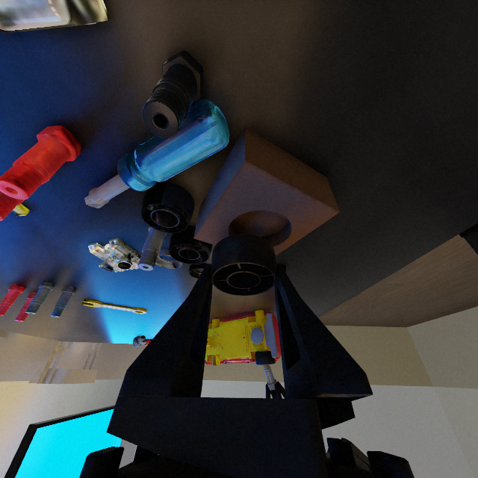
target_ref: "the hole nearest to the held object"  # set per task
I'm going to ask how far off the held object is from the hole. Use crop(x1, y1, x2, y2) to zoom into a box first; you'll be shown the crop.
crop(180, 160, 330, 310)
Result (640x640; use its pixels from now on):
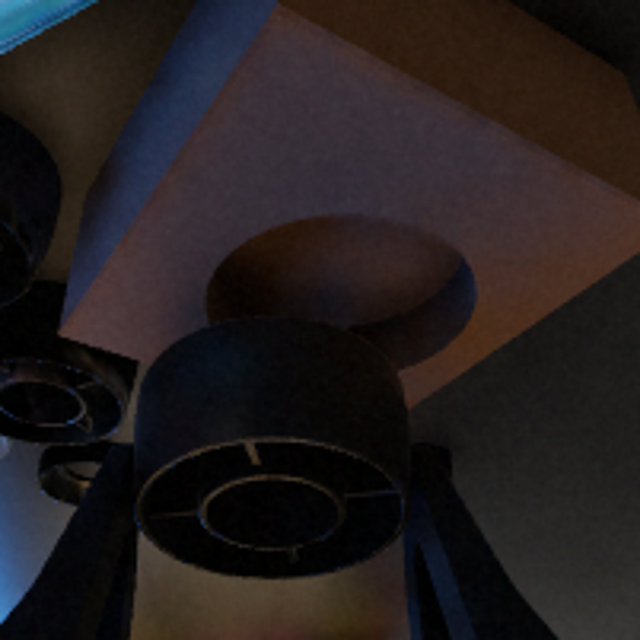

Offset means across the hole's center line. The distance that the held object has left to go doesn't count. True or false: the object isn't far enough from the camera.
False

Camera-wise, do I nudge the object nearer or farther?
nearer

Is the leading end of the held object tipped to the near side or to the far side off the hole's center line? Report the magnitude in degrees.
far side, 7 deg

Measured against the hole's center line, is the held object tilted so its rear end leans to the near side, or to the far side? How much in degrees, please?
near side, 7 deg

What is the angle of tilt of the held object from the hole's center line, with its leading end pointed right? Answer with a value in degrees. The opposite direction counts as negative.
-1

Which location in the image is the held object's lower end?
[270, 403]

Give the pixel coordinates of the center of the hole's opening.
[339, 308]

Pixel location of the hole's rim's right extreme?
[475, 306]

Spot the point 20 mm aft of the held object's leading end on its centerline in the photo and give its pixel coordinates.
[271, 501]

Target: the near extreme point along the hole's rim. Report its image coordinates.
[342, 214]

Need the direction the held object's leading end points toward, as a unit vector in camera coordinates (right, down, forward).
[0.01, -0.74, 0.68]

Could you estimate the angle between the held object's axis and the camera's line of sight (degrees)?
52 deg

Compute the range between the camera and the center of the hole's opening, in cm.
15.1 cm

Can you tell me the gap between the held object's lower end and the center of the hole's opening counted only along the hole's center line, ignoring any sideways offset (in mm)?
16.4 mm

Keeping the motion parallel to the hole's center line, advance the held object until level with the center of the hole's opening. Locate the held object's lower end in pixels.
[271, 329]

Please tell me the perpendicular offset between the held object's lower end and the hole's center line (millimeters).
14.0 mm
